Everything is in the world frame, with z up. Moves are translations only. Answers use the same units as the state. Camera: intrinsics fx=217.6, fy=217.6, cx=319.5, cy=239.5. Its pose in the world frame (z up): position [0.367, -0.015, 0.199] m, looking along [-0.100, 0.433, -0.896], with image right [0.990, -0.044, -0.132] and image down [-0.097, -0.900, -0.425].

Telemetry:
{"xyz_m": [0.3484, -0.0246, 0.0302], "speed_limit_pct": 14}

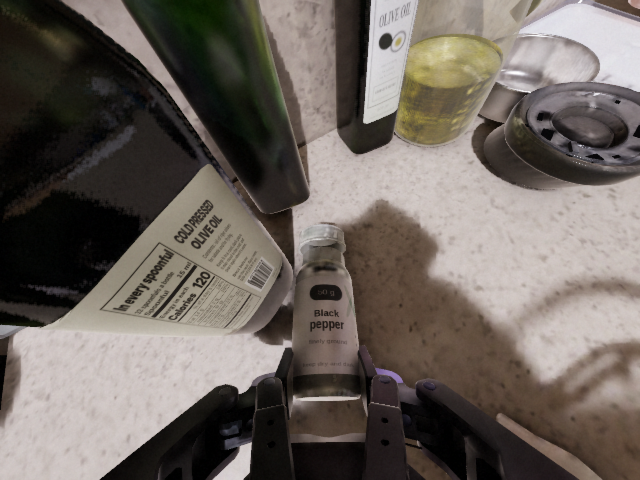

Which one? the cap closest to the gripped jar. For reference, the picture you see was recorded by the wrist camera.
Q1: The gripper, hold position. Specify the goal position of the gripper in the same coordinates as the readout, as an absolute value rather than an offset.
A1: [0.3484, -0.0246, 0.0302]
